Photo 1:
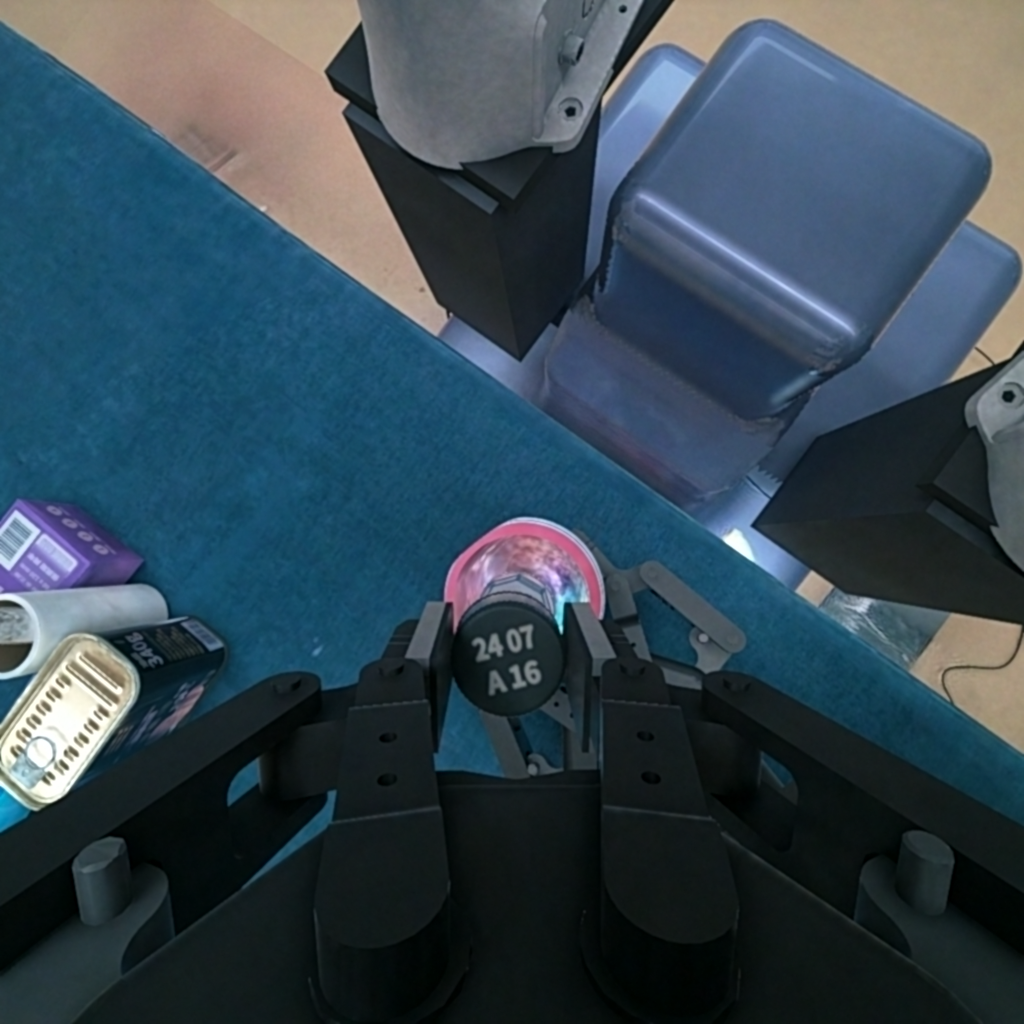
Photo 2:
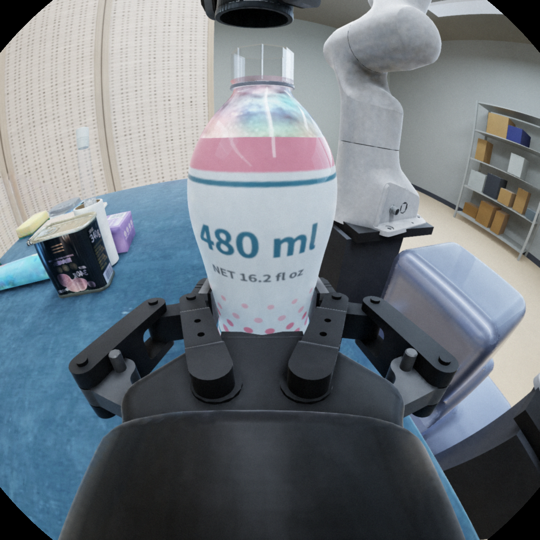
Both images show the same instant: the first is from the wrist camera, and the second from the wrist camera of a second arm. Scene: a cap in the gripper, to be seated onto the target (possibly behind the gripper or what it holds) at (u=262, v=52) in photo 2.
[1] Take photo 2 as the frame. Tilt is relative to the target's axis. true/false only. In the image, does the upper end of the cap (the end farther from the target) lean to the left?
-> false

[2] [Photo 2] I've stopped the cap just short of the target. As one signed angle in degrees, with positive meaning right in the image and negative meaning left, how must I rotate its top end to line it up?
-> -3°

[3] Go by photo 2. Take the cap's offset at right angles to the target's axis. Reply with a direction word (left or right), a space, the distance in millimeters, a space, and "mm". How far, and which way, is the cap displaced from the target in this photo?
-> left 4 mm

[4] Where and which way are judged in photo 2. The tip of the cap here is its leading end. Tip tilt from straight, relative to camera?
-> 6° away from the camera.

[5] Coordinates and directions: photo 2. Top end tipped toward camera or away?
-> toward

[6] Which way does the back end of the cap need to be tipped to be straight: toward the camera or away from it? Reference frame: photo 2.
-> The back end needs to be tipped away from the camera.

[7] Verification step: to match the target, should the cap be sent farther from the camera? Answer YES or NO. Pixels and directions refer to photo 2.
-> YES

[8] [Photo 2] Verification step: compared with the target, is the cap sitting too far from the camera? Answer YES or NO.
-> NO

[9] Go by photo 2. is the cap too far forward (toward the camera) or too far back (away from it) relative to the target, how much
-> too far forward, 4 mm
